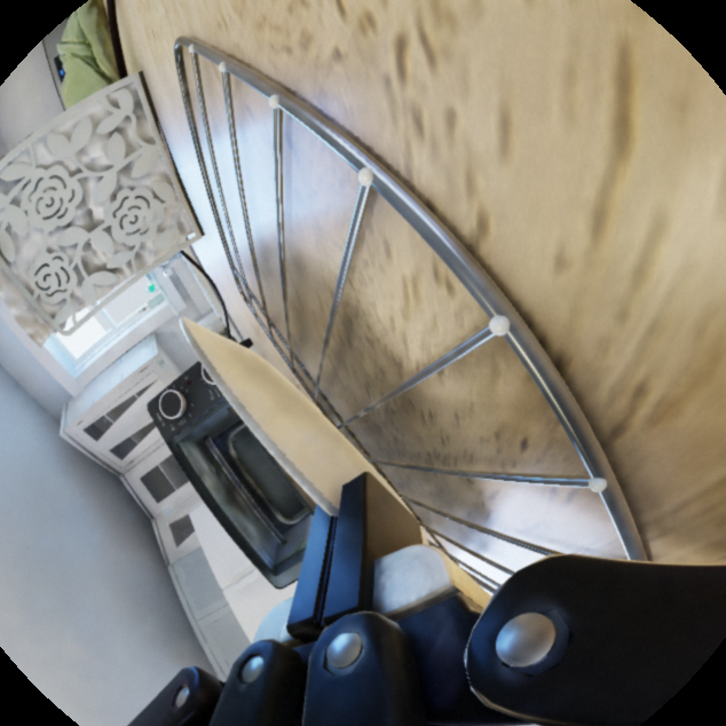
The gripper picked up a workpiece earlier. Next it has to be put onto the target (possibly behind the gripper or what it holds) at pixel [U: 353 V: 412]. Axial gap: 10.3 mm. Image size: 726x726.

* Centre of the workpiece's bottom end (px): (334,442)
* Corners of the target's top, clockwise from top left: (167,33), (670,689), (433,554), (239,294)
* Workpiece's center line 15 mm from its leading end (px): (311,463)
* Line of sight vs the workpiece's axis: 85°
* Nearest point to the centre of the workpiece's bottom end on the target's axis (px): (332,428)
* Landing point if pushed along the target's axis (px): (351,429)
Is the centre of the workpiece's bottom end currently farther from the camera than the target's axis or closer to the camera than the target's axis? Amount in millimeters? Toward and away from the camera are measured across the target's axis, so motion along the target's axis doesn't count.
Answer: Hard to tell from this view: somewhere between 25.0 mm farther and 36.0 mm farther. A closer look or another angle would help.
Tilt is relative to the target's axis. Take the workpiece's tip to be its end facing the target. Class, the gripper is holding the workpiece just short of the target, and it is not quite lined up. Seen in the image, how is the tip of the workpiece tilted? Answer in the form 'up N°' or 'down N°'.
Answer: up 6°
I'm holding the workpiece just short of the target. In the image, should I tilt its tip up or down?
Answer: Down
